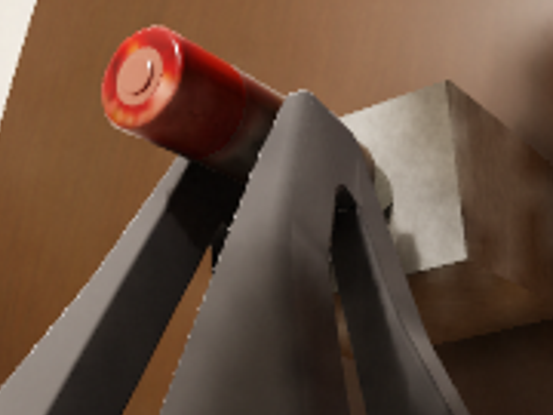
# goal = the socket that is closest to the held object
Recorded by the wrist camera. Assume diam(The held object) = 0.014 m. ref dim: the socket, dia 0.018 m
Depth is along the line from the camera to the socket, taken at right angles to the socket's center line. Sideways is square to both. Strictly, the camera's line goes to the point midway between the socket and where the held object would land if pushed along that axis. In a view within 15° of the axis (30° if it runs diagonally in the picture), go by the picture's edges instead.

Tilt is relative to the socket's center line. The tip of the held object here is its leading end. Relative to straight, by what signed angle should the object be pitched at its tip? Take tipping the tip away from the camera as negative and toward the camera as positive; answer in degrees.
+4°
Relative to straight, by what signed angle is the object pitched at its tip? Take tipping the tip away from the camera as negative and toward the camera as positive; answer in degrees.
-4°
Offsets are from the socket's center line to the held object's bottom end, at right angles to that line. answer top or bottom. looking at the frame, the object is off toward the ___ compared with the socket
top
